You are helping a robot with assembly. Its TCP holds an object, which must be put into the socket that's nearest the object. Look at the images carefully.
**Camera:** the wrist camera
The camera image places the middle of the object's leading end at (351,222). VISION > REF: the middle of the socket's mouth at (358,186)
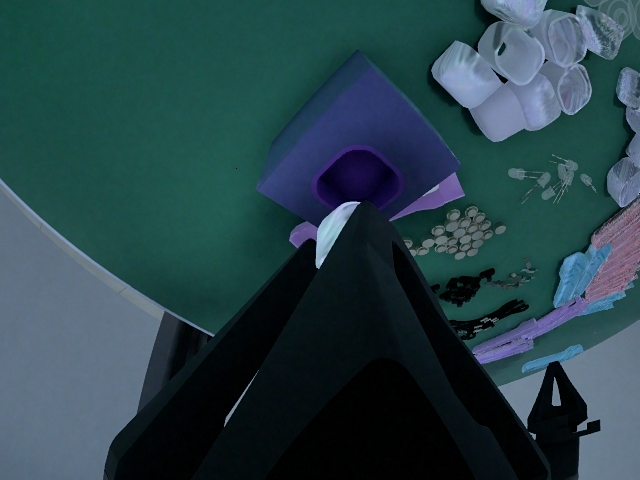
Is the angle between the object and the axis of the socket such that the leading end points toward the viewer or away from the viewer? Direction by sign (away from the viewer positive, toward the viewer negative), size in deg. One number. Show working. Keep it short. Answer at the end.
If it were straight, the object would be seen about 44° from end-on
It's seen about 44° from end-on
Its rear end leans 44 - 44 = 0°
Answer: 0

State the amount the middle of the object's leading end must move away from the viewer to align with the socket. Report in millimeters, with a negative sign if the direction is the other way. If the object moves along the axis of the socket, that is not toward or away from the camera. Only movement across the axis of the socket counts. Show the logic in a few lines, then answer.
Leading end at (351,222), socket at (358,186)
Gap along the axis ≈ 5.7 mm
Pushed straight in, it lands at (350,211)
Its miss has a component of 23.8 px away from the viewer
Scale that way ≈ 2.4 px/mm
Offset = 23.8 / 2.4 = 9.9 mm
Answer: -9.9

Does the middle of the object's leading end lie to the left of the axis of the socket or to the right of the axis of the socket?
left

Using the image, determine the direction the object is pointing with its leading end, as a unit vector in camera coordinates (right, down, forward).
[0.01, -0.73, 0.68]

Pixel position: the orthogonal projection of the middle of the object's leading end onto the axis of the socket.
(359,197)
